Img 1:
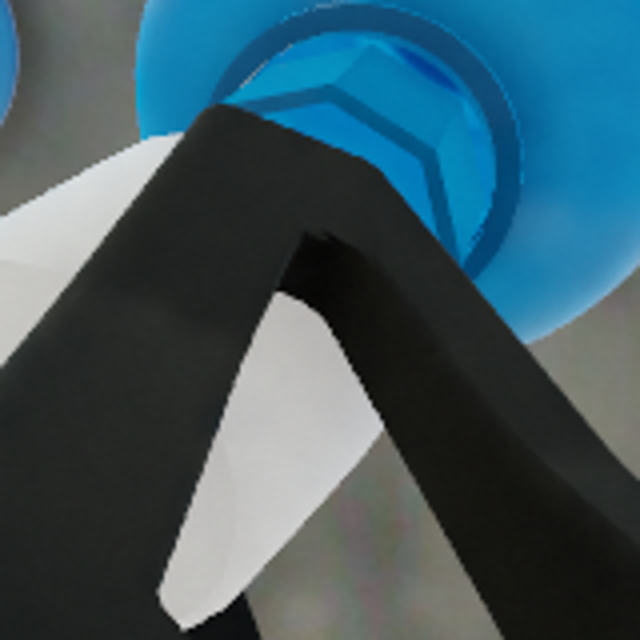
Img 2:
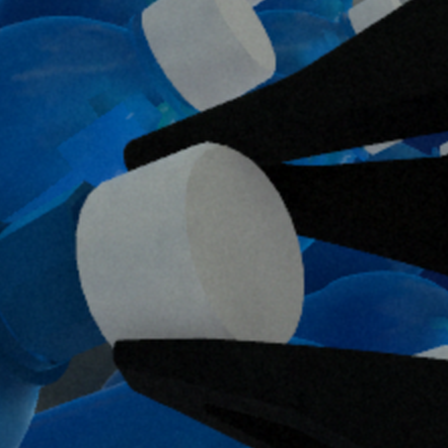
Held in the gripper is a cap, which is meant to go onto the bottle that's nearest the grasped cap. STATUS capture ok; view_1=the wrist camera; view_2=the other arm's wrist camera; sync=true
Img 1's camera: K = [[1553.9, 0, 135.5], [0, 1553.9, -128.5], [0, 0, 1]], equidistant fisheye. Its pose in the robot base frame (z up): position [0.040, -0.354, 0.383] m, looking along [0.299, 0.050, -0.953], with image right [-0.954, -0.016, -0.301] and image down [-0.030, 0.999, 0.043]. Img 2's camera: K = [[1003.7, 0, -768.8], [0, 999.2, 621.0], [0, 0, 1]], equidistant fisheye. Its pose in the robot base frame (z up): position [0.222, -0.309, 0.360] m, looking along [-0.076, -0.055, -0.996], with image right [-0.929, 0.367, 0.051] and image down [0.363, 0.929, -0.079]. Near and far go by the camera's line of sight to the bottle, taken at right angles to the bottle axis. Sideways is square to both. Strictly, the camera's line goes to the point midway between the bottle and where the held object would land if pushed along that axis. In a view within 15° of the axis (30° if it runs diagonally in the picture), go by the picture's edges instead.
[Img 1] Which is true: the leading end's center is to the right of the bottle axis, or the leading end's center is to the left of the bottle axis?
Left

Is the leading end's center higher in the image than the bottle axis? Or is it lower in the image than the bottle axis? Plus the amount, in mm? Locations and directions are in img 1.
Lower, 5.3 mm

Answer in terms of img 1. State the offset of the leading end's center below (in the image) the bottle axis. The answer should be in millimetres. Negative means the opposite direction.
5.3

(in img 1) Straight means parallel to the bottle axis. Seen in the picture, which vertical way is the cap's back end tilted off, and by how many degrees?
Down, 7°

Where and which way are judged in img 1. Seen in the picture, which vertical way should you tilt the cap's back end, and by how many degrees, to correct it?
Up, 7°
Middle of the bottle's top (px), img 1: (306, 236)
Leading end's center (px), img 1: (220, 319)
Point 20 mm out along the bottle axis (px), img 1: (248, 313)
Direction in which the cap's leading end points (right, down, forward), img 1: [0.52, -0.15, 0.84]
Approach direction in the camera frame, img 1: [0.30, -0.04, 0.95]
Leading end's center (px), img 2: (144, 274)
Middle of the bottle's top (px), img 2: (114, 252)
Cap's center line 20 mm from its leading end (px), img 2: (229, 253)
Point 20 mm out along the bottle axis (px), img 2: (201, 208)
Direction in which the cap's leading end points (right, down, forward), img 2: [0.13, -0.12, 0.98]
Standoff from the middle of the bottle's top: 7.0 mm
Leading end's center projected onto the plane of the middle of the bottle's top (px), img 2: (114, 288)
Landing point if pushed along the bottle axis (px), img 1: (241, 293)
